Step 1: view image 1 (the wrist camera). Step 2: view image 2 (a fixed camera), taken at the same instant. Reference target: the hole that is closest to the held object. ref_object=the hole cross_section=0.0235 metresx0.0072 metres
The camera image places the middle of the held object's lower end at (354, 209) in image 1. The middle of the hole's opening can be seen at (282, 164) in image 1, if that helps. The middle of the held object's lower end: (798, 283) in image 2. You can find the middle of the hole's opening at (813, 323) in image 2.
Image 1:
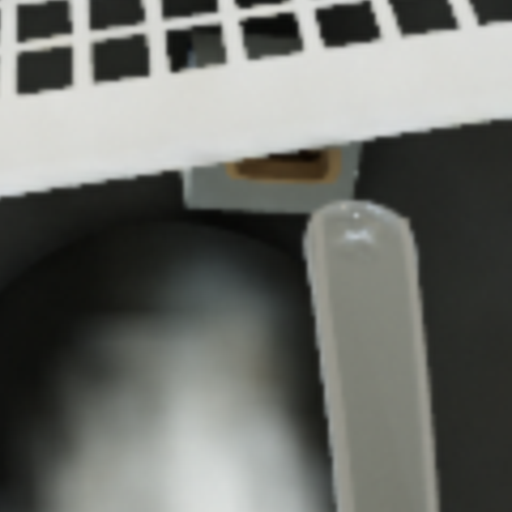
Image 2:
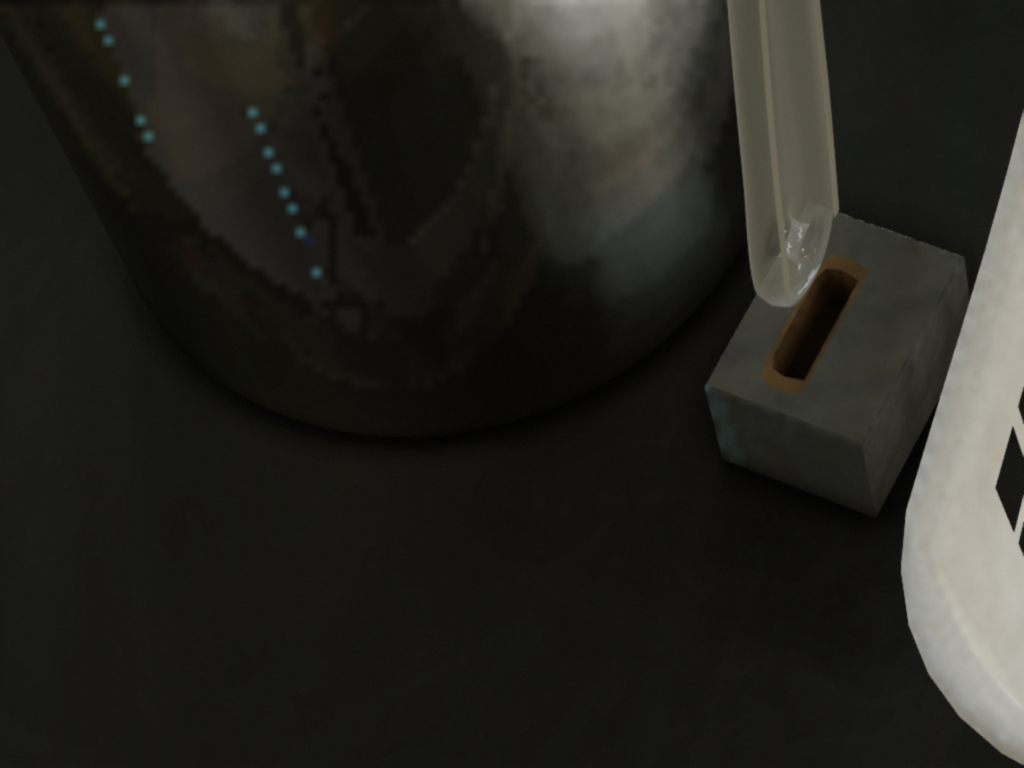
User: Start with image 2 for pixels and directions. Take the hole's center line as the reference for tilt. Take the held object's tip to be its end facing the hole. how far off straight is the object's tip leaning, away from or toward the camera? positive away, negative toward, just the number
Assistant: -4°

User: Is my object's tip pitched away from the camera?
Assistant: No.

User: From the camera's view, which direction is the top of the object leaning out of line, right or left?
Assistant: Right

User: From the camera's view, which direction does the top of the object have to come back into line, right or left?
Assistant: Left

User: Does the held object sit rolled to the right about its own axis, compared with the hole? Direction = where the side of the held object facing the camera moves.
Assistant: yes

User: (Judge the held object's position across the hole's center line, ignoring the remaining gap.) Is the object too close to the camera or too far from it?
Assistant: Too close

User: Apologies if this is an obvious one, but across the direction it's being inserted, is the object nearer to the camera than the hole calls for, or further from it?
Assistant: nearer

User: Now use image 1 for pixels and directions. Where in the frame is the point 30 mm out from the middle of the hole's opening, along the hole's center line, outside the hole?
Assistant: (297, 224)

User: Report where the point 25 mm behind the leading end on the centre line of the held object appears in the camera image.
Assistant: (361, 263)

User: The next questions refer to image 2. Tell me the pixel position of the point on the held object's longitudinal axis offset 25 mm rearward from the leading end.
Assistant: (790, 193)

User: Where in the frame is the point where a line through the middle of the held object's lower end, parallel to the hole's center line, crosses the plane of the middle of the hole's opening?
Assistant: (819, 388)

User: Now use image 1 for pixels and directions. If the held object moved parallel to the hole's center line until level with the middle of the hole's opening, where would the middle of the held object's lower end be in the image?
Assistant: (333, 138)
